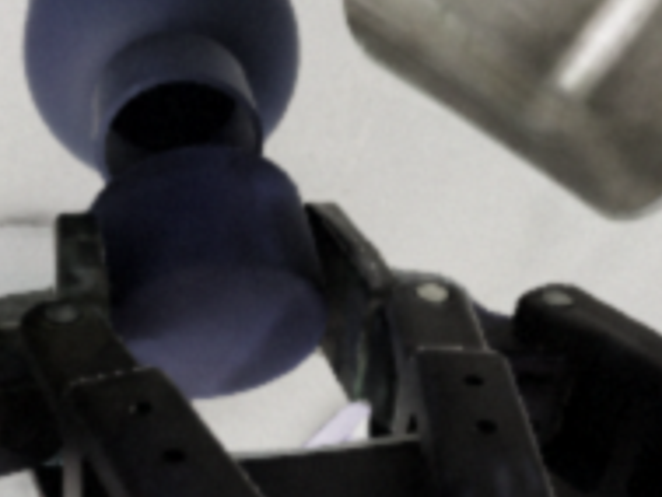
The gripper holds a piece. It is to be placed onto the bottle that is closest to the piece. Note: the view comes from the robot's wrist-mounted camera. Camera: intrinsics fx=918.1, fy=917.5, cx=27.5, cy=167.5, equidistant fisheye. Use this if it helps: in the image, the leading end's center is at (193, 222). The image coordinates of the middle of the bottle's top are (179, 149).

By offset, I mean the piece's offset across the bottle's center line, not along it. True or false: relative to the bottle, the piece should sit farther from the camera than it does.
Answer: False
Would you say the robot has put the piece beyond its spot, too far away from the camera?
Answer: Yes
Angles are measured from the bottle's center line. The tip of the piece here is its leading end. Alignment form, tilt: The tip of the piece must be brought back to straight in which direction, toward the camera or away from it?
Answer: The tip must be brought back 13° away from the camera.
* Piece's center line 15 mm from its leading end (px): (204, 284)
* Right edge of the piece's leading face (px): (301, 202)
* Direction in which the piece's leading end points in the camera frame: [-0.02, -0.71, 0.71]
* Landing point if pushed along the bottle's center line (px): (181, 155)
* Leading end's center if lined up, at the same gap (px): (191, 216)
